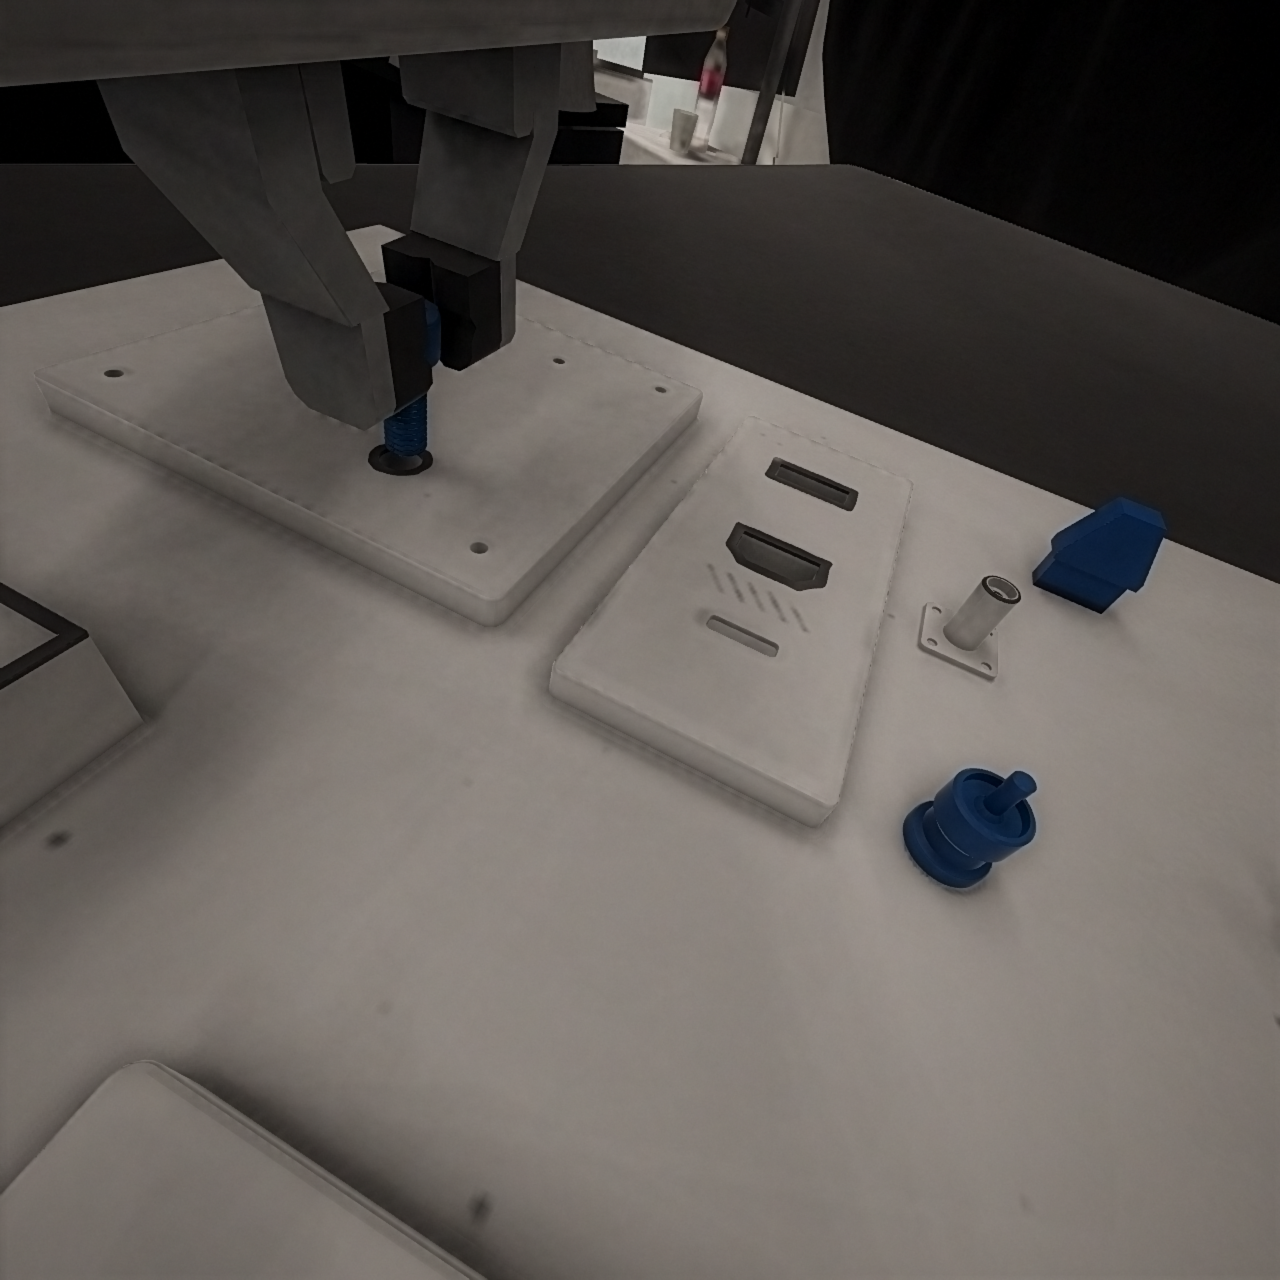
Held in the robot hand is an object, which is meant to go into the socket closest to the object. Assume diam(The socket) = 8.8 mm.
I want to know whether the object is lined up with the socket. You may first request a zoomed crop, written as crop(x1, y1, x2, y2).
crop(350, 400, 460, 510)
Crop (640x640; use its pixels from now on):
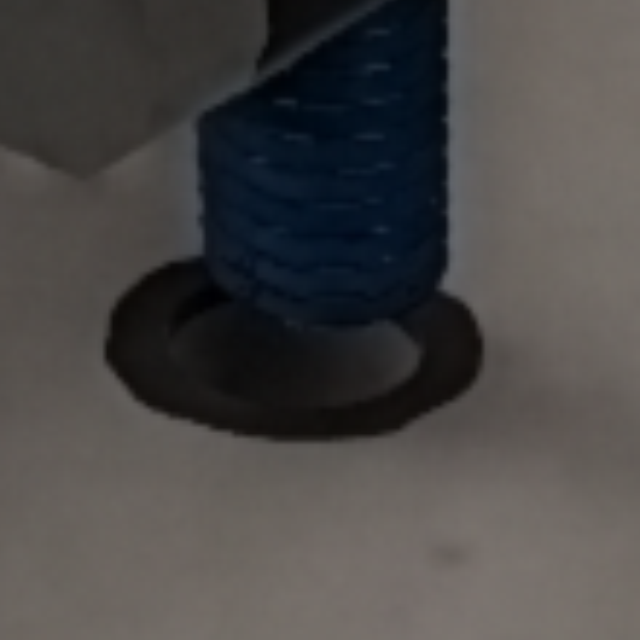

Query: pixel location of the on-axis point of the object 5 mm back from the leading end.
(323, 143)

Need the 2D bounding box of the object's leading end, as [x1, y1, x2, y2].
[203, 191, 448, 339]

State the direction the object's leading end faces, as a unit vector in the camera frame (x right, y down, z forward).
[-0.26, 0.59, 0.77]

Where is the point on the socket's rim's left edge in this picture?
(163, 335)

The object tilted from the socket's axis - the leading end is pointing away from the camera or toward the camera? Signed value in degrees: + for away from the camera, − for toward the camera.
+6

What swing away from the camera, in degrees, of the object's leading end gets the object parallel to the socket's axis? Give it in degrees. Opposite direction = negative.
-6

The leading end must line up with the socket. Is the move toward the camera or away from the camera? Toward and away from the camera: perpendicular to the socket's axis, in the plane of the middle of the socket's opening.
away

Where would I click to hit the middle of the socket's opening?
(295, 339)

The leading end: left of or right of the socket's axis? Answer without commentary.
right

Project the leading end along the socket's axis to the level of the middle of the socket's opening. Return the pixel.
(334, 373)

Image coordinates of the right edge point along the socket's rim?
(424, 343)

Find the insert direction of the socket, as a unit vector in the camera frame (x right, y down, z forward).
[-0.21, 0.67, 0.71]
